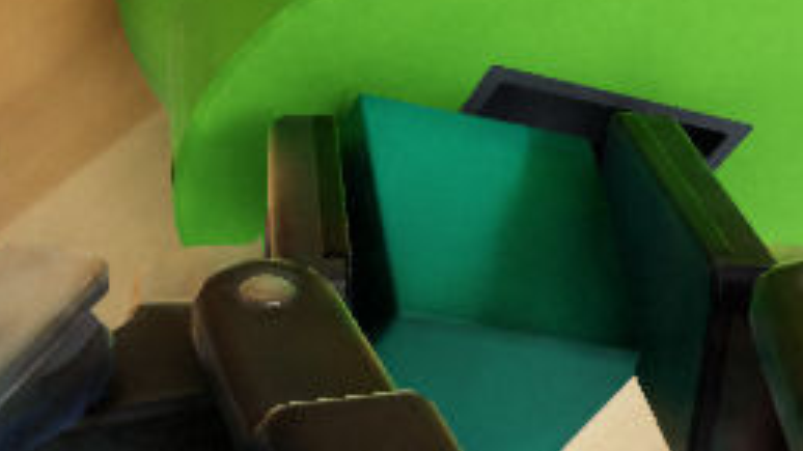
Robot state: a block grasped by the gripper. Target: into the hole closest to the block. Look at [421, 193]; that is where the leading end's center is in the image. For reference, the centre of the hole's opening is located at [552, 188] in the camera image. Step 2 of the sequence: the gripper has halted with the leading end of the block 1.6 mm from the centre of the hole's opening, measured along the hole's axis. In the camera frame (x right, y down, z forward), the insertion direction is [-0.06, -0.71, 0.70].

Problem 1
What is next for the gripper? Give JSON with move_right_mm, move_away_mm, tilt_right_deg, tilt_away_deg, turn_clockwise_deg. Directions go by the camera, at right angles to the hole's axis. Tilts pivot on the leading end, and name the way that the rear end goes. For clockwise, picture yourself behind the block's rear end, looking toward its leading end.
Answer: {"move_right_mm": 15.1, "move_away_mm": 6.2, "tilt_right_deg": -1, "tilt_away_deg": 0, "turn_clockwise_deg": 0}
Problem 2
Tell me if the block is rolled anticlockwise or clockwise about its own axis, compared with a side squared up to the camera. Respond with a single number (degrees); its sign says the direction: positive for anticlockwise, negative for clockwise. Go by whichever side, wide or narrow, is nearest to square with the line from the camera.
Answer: -32
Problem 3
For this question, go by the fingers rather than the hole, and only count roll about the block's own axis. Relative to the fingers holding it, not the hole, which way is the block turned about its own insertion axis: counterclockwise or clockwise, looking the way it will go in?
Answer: Clockwise
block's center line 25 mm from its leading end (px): [459, 378]
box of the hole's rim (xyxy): [385, 80, 730, 280]
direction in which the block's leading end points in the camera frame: [-0.08, -0.70, 0.70]
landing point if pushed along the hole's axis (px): [419, 182]
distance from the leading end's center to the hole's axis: 16 mm
